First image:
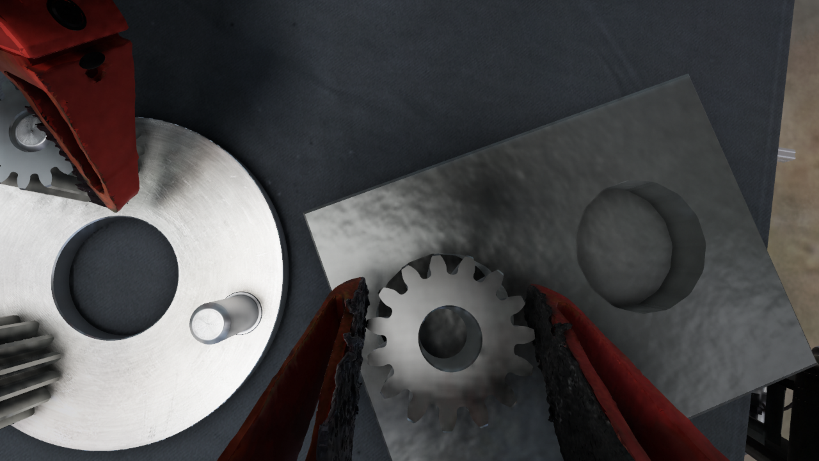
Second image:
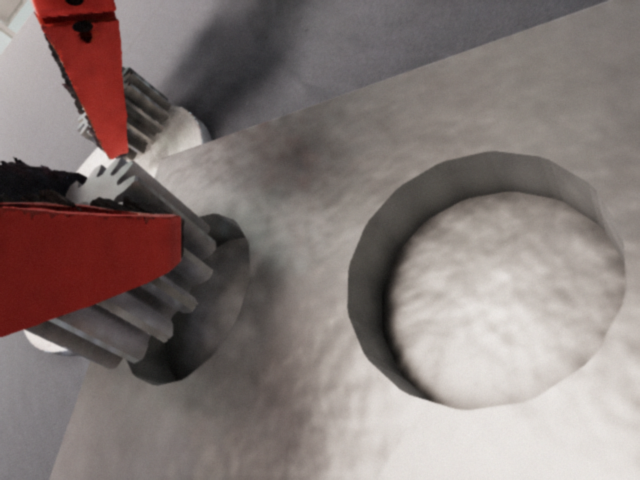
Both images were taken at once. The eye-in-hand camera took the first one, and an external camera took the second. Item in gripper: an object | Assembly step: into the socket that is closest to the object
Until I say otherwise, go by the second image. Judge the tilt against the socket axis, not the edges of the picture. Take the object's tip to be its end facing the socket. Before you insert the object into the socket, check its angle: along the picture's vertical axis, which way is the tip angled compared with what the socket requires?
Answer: Down
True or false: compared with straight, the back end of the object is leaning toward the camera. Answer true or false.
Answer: false
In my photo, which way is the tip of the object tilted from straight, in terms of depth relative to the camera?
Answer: Toward the camera
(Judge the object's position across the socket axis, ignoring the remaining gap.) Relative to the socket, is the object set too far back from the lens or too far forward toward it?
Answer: Too far back from the lens, 1.9 mm.
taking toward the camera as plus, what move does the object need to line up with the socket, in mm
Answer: +1.9 mm
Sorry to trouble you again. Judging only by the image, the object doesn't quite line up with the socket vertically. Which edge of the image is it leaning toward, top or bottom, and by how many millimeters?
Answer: Bottom, 1.9 mm
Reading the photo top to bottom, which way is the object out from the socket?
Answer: Toward the bottom
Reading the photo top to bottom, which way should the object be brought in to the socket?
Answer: Toward the top
